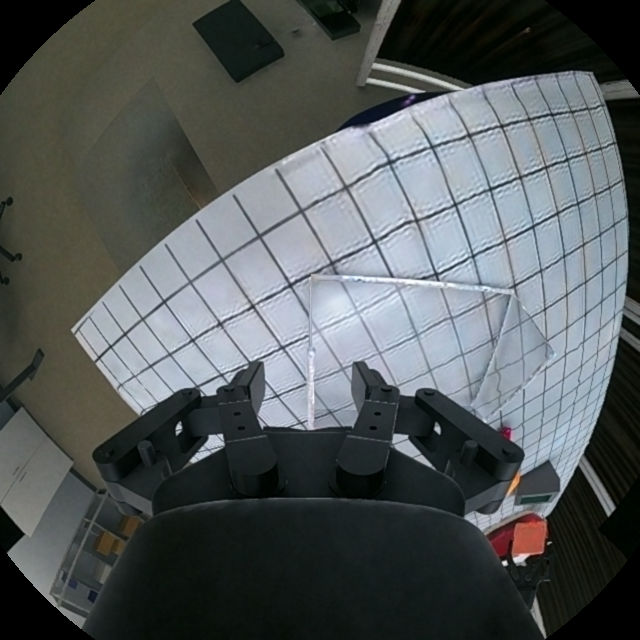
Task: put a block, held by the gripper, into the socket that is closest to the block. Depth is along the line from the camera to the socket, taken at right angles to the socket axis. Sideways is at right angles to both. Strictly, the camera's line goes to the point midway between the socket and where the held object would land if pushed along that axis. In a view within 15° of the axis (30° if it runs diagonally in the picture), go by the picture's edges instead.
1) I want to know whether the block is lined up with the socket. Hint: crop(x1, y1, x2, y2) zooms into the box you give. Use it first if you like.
crop(490, 470, 590, 570)
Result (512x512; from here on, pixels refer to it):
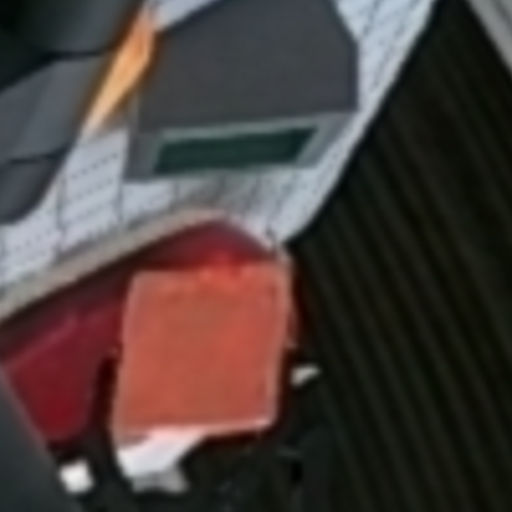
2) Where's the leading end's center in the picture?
(207, 278)
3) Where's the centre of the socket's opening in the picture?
(233, 152)
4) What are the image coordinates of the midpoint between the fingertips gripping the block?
(198, 346)
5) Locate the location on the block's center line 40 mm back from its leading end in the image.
(196, 366)
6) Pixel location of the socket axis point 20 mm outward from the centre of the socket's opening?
(229, 196)
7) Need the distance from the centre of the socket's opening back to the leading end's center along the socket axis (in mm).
54.6 mm
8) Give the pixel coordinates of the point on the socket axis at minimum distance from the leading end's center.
(222, 273)
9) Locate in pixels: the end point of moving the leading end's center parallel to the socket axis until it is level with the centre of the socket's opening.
(219, 159)
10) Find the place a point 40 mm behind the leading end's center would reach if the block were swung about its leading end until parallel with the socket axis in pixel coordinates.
(195, 366)
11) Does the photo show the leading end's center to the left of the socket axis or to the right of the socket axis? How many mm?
Can't tell exactly from this view: probably between 14.0 mm left and 4.0 mm left. I'd look again from closer, or from another side.
